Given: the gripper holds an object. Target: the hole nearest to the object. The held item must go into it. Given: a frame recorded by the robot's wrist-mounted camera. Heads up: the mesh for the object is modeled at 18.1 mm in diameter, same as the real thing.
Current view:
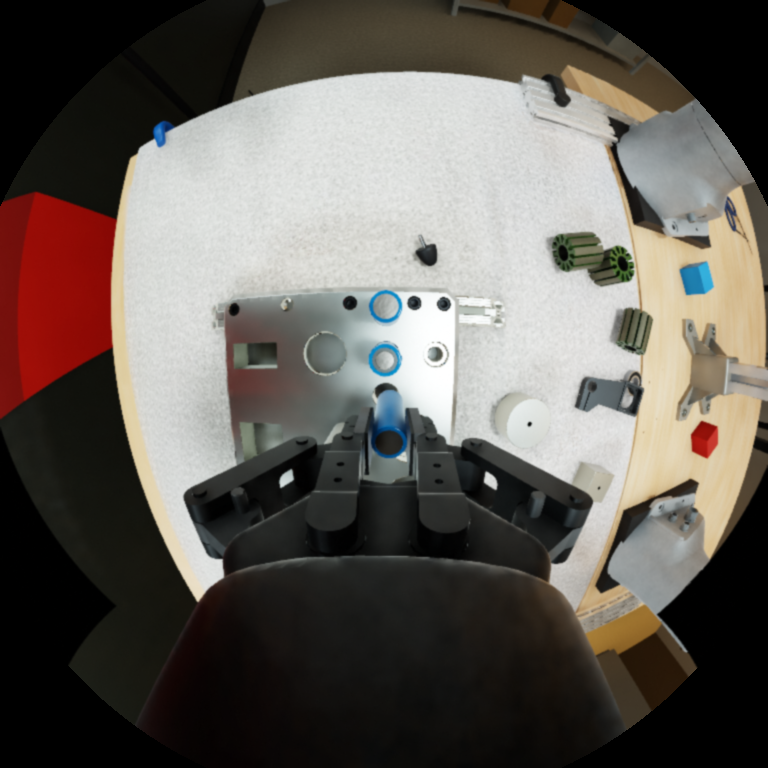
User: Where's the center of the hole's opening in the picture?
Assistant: (385, 396)

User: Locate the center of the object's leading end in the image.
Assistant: (390, 401)

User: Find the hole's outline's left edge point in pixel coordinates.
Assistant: (373, 396)

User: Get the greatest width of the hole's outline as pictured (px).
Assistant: 26

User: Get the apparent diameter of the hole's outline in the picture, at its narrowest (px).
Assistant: 25

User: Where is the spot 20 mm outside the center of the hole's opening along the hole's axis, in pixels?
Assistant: (385, 402)

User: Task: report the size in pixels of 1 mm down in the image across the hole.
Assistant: 1.4

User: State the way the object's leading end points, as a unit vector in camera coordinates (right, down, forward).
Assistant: [0.03, -0.26, 0.96]

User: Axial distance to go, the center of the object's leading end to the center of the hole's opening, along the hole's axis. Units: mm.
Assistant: Can't tell exactly when looking along the axis: roughly 3 to 25 mm. A look from the side would help.

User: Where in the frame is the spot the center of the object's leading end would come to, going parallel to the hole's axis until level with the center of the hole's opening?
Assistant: (390, 399)

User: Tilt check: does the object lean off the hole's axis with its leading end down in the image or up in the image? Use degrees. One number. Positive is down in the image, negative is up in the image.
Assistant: -6

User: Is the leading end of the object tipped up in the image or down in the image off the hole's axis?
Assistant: up

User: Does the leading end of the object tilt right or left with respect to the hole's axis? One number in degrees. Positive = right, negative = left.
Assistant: 1

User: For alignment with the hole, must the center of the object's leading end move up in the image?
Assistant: yes

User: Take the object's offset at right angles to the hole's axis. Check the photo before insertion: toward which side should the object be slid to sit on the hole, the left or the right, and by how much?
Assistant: The left, 2.9 mm
